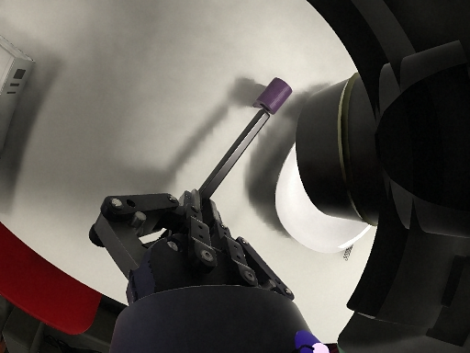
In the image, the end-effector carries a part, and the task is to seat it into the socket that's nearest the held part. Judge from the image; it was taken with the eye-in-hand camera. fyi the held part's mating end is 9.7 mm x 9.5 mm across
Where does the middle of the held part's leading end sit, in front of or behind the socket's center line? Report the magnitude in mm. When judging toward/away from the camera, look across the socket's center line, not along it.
Can't tell exactly from this view: somewhere between 13.0 mm in front and 5.0 mm behind. A closer look or another angle would help.
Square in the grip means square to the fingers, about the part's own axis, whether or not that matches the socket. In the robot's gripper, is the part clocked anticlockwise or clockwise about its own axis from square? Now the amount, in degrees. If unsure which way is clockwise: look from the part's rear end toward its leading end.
Unclear from this view: probably between 35 degrees clockwise and 9 degrees anticlockwise. I'd look again from closer, or from another side.
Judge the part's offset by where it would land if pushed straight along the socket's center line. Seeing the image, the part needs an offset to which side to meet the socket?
The left
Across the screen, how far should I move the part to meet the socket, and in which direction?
3.3 mm to the left
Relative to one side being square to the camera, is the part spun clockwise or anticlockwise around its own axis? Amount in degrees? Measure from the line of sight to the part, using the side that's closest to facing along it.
Unclear from this view: somewhere between 55 degrees clockwise and 11 degrees clockwise. I'd look again from closer, or from another side.
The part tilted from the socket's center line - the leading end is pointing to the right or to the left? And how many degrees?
Left, 1 degree
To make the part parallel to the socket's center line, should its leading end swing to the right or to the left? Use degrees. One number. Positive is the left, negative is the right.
-1
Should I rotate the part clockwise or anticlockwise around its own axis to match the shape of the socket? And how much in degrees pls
Hard to tell from this view: probably between 22 degrees clockwise and 22 degrees anticlockwise. I'd look again from closer, or from another side.
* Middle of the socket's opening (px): (264, 107)
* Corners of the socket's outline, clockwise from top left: (259, 103), (262, 103), (271, 111), (266, 110)
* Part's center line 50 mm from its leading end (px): (232, 155)
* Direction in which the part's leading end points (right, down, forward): [0.61, -0.79, -0.06]
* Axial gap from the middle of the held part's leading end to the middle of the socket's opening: 4.1 mm
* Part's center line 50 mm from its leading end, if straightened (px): (231, 154)
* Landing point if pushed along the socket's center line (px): (269, 108)
